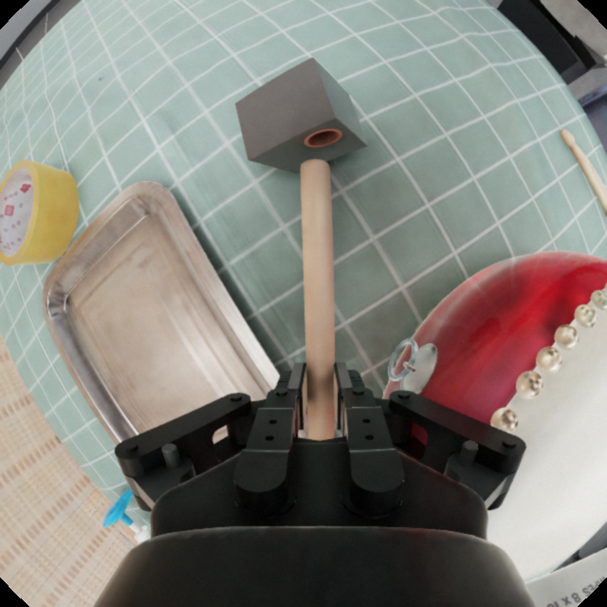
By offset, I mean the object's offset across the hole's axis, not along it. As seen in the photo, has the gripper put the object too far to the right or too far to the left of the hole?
It has put it too far to the left.
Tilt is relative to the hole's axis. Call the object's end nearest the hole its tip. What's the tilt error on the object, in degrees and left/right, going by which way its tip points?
12° right
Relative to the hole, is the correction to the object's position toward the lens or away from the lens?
Toward the lens
